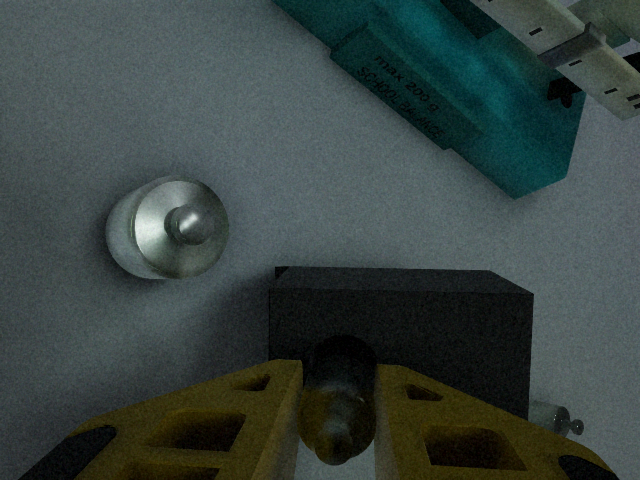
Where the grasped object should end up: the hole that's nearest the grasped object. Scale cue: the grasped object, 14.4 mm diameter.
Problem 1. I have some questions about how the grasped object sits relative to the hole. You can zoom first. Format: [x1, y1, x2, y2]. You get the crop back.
[260, 260, 480, 480]
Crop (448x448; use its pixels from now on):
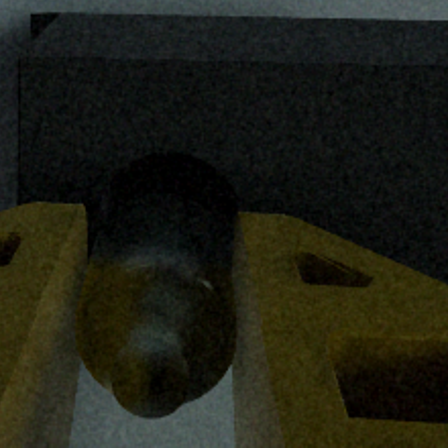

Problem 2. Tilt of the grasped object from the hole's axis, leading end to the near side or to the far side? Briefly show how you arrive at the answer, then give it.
Leading end at (163, 257)
20 mm back along its center line: (151, 368)
If it were straight, that would be at (155, 349)
The difference has a component of 19.5 px to the far side
At about 11.72 px/mm, that's 19.5 / 11.72 = 1.7 mm
Its back end leans asin(1.7 / 20) = 5° that way, so its leading end points to the near side
=> near side

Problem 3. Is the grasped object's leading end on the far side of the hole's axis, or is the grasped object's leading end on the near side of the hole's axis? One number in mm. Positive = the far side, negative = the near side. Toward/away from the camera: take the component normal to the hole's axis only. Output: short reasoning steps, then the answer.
Leading end at (163, 257), hole at (170, 223)
Gap along the axis ≈ 3.1 mm
Pushed straight in, it lands at (164, 246)
Its miss has a component of 23.8 px to the far side
Scale that way ≈ 9.29 px/mm
Offset = 23.8 / 9.29 = 2.6 mm
=> 2.6

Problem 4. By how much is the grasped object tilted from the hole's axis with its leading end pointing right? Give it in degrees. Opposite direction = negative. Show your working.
Leading end at (163, 257)
20 mm back along its center line: (151, 368)
If it were straight, that would be at (155, 349)
The difference has a component of 2.9 px left
At about 12.22 px/mm, that's 2.9 / 12.22 = 0.2 mm
Its back end leans asin(0.2 / 20) = 1° that way, so its leading end points right
=> 1

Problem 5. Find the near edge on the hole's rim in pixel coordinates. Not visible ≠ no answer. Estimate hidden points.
(175, 152)

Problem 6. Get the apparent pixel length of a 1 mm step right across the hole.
9.6

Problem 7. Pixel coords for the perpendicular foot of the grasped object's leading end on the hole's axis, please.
(169, 233)
